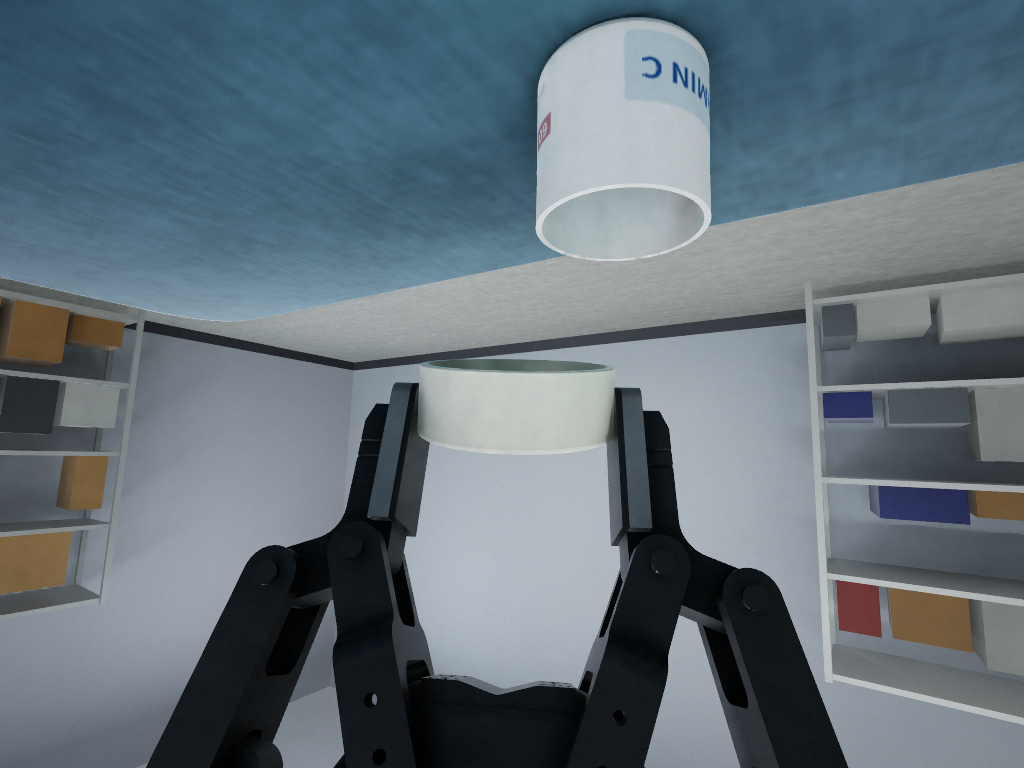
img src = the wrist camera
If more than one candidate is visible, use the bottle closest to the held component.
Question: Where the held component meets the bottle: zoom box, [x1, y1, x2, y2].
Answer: [290, 70, 840, 620]
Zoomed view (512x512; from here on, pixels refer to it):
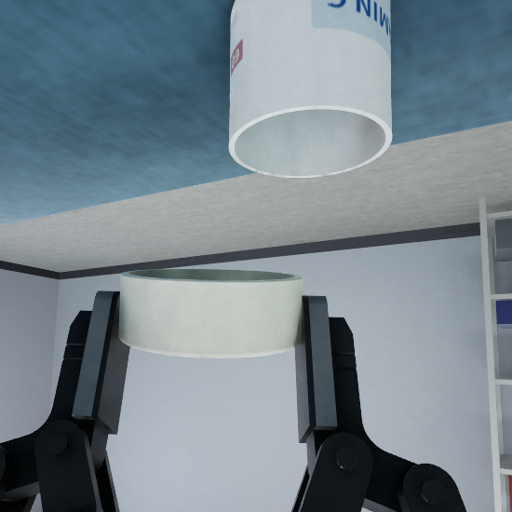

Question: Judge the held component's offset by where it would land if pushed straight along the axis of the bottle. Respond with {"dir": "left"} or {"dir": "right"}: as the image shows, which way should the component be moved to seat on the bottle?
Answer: {"dir": "right"}

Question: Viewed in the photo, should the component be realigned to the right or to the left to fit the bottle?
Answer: Right

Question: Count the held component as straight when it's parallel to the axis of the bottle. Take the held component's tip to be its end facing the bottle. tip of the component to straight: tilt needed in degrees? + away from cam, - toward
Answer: +14°

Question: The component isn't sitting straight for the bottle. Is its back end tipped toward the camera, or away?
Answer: Away
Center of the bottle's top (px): (307, 147)
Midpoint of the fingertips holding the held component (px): (210, 316)
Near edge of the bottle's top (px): (317, 105)
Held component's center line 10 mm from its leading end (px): (210, 307)
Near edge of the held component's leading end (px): (199, 280)
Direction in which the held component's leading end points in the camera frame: [0.02, -0.99, -0.10]
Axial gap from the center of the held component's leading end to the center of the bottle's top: 40.2 mm
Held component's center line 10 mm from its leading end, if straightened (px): (210, 307)
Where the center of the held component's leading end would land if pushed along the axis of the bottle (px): (215, 145)
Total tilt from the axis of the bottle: 14 deg
